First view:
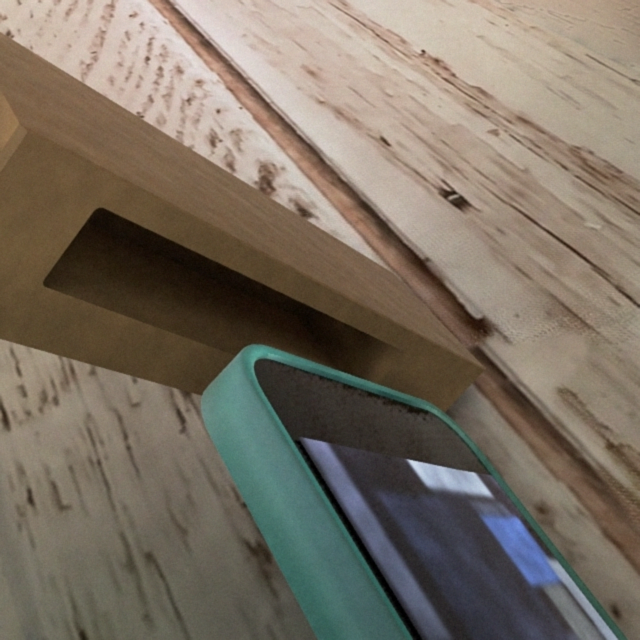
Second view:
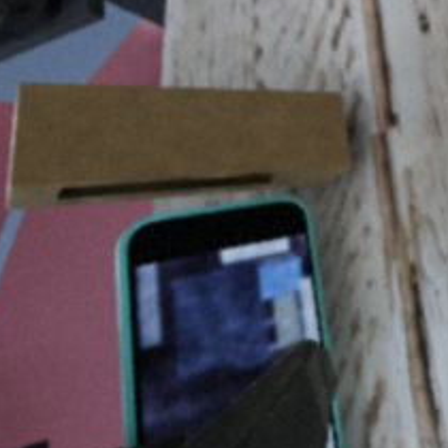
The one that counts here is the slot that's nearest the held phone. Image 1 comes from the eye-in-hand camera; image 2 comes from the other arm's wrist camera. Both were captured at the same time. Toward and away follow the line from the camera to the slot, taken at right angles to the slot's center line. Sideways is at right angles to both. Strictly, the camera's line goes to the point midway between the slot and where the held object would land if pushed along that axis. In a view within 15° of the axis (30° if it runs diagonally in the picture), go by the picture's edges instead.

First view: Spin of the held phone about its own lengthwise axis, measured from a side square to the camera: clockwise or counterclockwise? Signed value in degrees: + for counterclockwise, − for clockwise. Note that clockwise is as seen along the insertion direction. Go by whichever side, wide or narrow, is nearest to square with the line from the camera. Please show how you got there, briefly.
Across its leading end, its midline runs from [320, 410] to [356, 374]
Square to the camera, that would run from [316, 407] to [360, 377]
So it's rolled about 21° counterclockwise
Final answer: 21
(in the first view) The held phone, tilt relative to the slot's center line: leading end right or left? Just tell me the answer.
Right
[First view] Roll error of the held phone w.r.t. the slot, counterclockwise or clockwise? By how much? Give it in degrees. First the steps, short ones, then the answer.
Across its leading end, its midline runs from [320, 410] to [356, 374]
Matched to the slot, that would run from [320, 410] to [356, 374]
So it's rolled about 0°
Final answer: 0°
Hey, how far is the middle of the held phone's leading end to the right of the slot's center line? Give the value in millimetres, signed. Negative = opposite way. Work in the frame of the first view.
4.0
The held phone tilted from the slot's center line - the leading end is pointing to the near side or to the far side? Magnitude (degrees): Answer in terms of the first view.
Near side, 5°
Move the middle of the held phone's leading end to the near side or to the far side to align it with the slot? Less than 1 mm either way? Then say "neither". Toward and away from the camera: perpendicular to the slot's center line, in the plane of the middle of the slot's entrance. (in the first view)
Near side
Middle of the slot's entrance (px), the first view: [261, 326]
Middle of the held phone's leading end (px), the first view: [338, 392]
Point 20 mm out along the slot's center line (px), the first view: [315, 400]
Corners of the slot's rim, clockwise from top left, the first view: [97, 205], [406, 352], [362, 400], [39, 286]
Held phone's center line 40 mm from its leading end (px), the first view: [462, 575]
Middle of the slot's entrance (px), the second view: [179, 185]
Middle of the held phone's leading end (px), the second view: [220, 206]
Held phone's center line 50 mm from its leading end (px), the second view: [231, 319]
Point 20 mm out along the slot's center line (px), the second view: [180, 229]
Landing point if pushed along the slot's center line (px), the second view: [219, 183]
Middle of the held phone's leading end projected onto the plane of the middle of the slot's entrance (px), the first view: [310, 355]
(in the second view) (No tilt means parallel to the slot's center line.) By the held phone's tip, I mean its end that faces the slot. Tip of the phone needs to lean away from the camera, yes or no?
Yes
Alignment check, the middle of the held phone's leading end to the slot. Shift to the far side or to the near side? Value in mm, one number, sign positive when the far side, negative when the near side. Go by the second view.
-5.6
